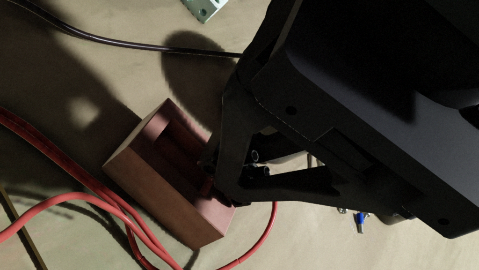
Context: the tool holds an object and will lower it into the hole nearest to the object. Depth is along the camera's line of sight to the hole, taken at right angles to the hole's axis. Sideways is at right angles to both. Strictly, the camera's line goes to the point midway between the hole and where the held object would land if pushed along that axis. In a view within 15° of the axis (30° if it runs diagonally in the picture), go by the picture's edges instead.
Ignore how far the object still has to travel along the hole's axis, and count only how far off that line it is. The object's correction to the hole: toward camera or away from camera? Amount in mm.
Toward camera, 7.9 mm.

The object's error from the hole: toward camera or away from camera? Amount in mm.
Away from camera, 7.9 mm.

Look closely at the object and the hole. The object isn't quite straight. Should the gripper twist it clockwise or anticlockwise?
clockwise

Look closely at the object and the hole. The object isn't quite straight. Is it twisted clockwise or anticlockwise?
anticlockwise

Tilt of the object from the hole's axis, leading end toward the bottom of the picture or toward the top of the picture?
Up

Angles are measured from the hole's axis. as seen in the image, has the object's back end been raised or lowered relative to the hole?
it's been lowered.
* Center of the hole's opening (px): [189, 156]
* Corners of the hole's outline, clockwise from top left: [173, 116], [222, 165], [205, 197], [150, 146]
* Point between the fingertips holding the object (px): [235, 172]
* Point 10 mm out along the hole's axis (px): [202, 146]
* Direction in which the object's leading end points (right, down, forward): [-0.79, 0.22, 0.58]
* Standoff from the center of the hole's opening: 5.8 mm
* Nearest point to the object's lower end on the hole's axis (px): [196, 150]
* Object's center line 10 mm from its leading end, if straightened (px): [237, 161]
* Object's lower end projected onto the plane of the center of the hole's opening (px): [214, 175]
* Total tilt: 14°
